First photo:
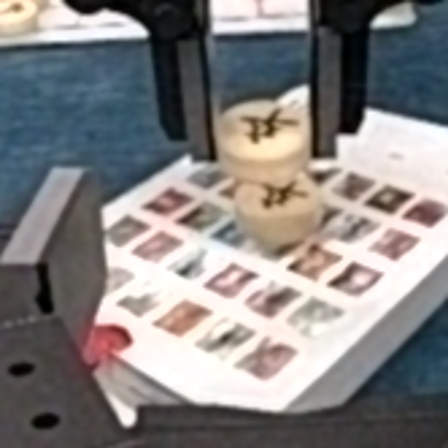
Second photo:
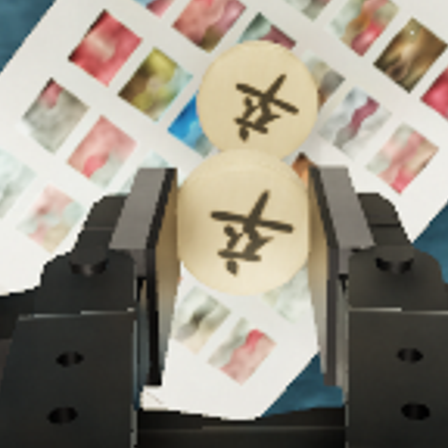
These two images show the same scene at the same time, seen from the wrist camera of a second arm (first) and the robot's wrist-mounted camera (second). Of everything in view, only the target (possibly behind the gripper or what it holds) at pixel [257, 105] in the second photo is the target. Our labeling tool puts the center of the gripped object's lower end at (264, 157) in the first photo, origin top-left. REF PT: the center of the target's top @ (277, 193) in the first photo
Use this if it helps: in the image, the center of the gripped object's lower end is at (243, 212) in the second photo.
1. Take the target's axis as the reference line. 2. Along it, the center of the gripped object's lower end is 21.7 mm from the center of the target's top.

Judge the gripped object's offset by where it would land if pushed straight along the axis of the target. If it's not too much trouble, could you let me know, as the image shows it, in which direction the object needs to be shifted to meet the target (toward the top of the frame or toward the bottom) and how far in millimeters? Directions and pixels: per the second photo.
Toward the top of the frame, 16.7 mm

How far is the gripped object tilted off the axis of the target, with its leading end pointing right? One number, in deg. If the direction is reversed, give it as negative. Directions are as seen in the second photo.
0

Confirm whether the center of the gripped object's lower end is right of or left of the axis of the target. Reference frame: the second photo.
left

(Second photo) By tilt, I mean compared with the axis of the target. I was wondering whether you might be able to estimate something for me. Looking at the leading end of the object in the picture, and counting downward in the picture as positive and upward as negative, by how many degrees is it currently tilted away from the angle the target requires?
-5°

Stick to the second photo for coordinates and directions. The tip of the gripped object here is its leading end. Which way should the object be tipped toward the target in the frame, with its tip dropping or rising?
dropping
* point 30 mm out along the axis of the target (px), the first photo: (274, 99)
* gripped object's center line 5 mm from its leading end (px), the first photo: (263, 141)
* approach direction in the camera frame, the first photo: [0.03, 0.90, 0.44]
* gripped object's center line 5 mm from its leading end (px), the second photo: (243, 222)
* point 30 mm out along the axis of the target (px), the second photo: (260, 132)
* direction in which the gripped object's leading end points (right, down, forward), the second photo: [-0.02, -0.25, 0.97]
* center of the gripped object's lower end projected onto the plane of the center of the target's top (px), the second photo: (243, 184)
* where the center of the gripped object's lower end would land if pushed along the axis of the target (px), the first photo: (267, 227)

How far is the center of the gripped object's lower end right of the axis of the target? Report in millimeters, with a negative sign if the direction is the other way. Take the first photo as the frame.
-3.2

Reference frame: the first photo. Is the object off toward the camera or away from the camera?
toward the camera

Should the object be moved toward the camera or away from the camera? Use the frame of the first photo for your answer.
away from the camera
